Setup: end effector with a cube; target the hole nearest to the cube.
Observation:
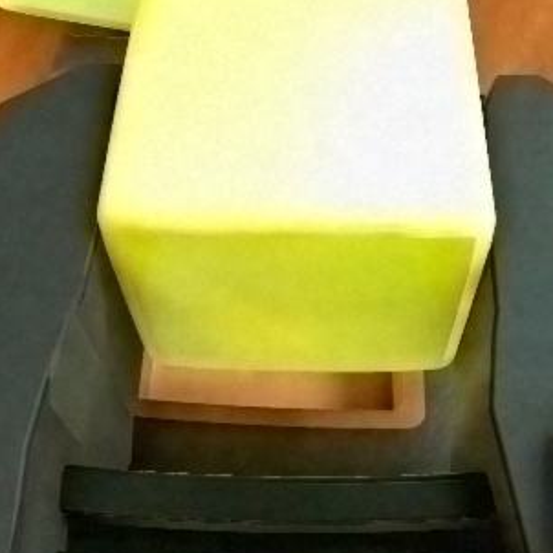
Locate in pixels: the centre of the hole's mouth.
(266, 289)

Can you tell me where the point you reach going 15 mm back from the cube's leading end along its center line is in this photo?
(299, 168)

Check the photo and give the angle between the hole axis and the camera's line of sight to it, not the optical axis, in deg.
32

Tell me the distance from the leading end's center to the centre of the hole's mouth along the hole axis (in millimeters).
18.1

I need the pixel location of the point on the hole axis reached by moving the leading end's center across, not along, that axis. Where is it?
(259, 202)

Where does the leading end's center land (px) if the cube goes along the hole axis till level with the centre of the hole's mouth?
(305, 331)

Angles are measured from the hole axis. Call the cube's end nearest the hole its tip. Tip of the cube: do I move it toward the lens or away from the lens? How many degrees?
Toward the lens, 5°

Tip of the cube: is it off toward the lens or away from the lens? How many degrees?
Away from the lens, 5°

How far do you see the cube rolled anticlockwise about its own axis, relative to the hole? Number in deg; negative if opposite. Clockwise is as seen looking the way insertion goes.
1

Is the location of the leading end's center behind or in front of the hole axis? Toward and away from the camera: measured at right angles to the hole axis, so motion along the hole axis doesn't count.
in front

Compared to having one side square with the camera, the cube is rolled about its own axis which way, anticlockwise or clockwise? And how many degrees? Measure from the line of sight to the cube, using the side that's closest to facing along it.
3° clockwise

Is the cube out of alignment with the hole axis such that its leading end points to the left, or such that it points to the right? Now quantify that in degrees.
1° right
